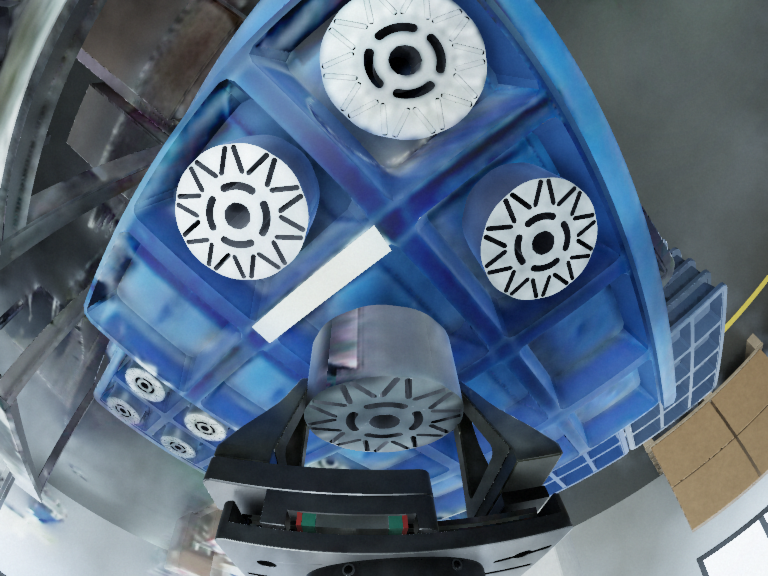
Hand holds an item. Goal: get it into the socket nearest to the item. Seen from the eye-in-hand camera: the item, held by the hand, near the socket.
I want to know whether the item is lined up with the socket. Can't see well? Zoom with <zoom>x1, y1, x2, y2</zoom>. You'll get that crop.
<zoom>90, 80, 500, 490</zoom>
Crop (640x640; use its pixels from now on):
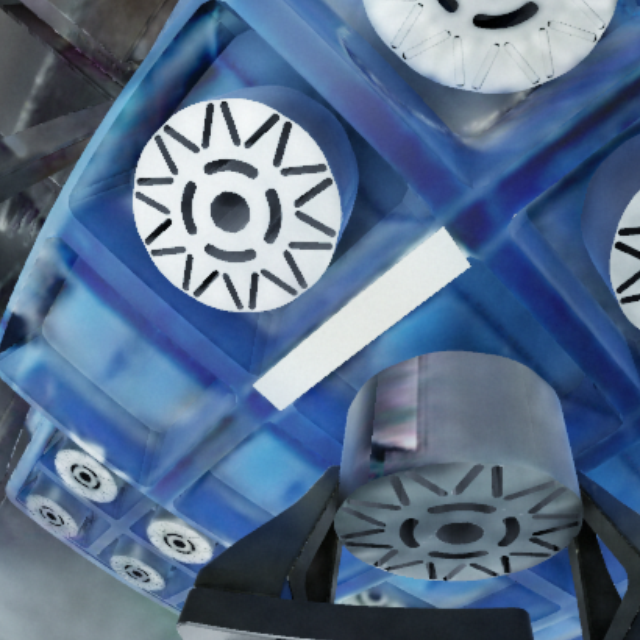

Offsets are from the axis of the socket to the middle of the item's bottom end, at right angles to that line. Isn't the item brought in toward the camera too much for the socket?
Yes

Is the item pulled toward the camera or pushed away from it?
pulled

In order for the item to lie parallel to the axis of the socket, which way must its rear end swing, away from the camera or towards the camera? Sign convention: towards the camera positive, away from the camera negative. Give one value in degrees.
8

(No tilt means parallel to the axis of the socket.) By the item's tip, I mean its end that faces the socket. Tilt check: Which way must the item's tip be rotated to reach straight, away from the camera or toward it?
The tip must be rotated 8° away from the camera.

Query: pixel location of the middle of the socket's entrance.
x=464, y=416

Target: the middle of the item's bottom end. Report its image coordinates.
x=455, y=430

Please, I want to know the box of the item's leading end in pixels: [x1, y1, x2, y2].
[347, 350, 560, 488]

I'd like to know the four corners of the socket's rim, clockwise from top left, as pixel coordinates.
x=288, y=404, x=474, y=251, x=629, y=422, x=457, y=525

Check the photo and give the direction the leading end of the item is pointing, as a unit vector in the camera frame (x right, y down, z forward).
[-0.04, -0.63, 0.77]

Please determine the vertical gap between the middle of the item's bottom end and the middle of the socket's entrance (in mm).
29 mm

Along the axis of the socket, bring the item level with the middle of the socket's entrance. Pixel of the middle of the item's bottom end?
x=452, y=379
